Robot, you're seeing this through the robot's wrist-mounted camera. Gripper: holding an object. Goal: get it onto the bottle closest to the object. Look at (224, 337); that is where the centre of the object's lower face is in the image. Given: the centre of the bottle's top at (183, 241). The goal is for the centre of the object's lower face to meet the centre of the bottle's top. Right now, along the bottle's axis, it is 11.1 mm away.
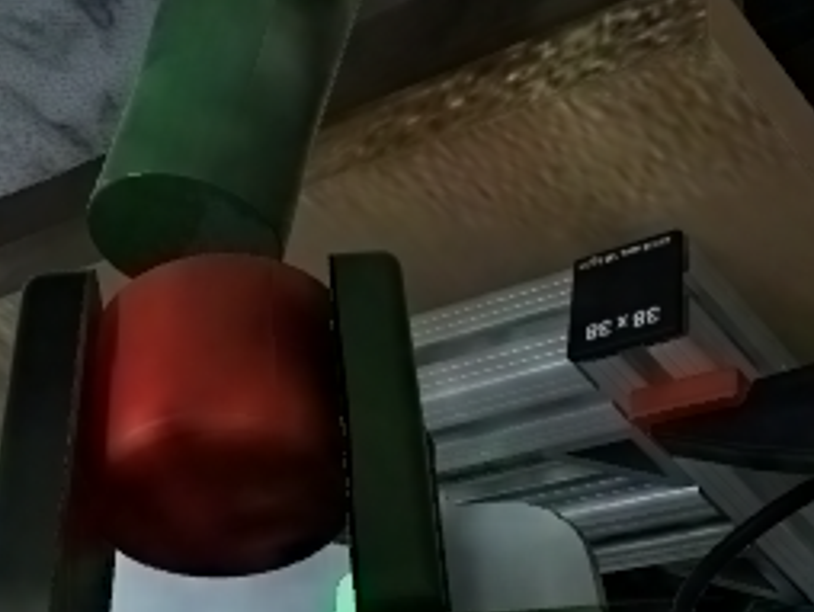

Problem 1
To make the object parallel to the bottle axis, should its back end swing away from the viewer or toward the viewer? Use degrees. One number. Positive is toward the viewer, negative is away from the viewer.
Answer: -8

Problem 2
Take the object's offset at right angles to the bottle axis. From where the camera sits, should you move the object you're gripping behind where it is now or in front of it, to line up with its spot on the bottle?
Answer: Behind

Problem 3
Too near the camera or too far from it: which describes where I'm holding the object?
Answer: Too near the camera.

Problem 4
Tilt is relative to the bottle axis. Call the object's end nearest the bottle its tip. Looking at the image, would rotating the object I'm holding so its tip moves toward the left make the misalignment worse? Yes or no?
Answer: Yes

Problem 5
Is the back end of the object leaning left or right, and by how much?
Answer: Right, 12°

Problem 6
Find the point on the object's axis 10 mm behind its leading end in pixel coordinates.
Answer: (224, 425)

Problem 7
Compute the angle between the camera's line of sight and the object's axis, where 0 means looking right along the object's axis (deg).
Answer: 51°

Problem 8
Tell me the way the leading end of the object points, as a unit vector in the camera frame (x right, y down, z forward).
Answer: [-0.06, -0.59, 0.80]

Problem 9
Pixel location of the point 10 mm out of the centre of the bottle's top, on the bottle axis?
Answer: (158, 321)

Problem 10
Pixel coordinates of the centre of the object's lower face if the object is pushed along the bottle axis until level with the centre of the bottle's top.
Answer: (249, 247)
